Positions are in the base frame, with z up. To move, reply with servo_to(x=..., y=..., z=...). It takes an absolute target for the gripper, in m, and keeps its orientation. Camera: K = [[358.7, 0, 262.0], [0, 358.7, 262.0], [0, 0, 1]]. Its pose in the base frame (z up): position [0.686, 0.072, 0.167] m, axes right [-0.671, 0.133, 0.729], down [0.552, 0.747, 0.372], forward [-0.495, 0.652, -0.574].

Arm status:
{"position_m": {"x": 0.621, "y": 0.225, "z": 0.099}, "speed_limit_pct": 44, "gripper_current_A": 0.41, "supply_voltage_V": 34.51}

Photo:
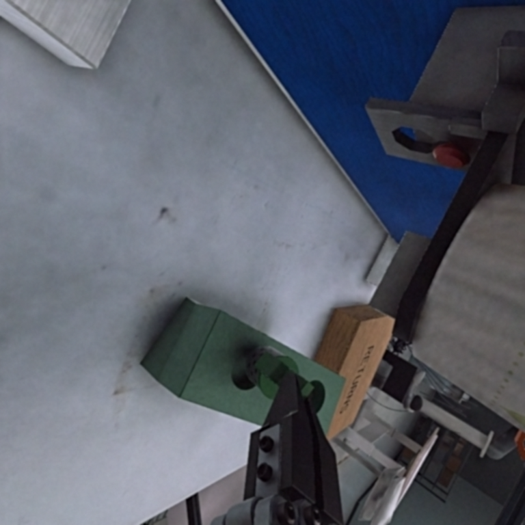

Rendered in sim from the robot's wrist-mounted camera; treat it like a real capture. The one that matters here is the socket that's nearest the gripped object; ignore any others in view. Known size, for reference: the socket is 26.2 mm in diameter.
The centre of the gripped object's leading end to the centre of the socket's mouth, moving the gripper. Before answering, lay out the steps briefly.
Now at {"x": 0.621, "y": 0.225, "z": 0.099}
Move by {"x": 0.008, "y": 0.001, "z": -0.003}
x: 0.621 + 0.008 = 0.629
y: 0.225 + 0.001 = 0.226
z: 0.099 - 0.003 = 0.096
Answer: servo_to(x=0.629, y=0.226, z=0.096)
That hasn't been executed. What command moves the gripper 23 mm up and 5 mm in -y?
servo_to(x=0.621, y=0.220, z=0.122)
